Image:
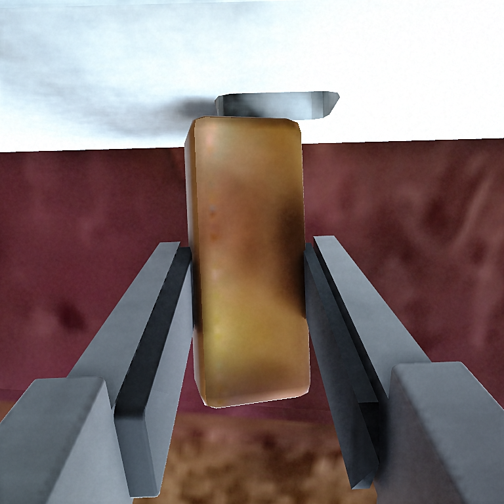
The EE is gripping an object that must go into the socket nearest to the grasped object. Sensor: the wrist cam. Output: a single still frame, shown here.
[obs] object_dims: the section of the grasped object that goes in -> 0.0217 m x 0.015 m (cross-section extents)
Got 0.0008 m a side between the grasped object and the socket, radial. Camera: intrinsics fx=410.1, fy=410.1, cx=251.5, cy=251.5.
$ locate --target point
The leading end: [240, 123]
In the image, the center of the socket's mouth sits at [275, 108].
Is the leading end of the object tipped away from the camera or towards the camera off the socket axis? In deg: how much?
towards, 1°
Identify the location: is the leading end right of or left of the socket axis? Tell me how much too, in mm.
left, 7 mm
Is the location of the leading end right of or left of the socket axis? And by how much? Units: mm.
left, 7 mm
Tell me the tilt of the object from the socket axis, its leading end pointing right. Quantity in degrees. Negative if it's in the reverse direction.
-1
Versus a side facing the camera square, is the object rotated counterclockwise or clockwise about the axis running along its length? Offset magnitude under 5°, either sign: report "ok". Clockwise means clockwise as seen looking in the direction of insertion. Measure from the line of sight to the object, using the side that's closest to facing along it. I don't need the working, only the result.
clockwise
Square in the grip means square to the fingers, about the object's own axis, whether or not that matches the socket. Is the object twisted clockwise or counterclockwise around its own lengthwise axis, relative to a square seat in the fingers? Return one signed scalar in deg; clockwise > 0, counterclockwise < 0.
+14
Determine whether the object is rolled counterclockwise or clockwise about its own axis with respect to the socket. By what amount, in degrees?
clockwise, 14°
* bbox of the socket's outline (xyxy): [212, 90, 344, 122]
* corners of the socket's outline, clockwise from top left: [212, 94], [344, 90], [326, 119], [219, 122]
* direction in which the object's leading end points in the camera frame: [-0.04, -1.00, -0.03]
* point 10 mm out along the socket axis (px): [277, 158]
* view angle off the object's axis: 74°
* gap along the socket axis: 3 mm
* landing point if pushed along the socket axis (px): [240, 108]
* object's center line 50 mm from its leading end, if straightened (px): [248, 376]
